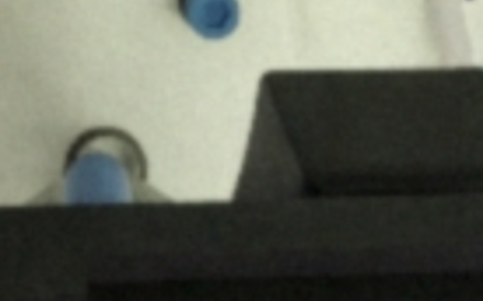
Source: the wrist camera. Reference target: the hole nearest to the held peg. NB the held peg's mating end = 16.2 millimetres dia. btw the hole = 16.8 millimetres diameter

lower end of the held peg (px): (96, 186)
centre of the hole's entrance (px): (106, 171)
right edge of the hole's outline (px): (139, 168)
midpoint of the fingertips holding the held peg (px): (93, 201)

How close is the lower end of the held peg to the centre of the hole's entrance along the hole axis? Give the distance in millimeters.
Unclear at this size: roughly 4 to 26 mm. A closer look would help.
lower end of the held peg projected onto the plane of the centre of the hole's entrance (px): (95, 170)
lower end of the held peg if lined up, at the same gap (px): (107, 187)

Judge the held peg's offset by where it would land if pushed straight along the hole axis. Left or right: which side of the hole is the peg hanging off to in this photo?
left

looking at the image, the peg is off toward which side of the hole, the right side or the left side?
the left side
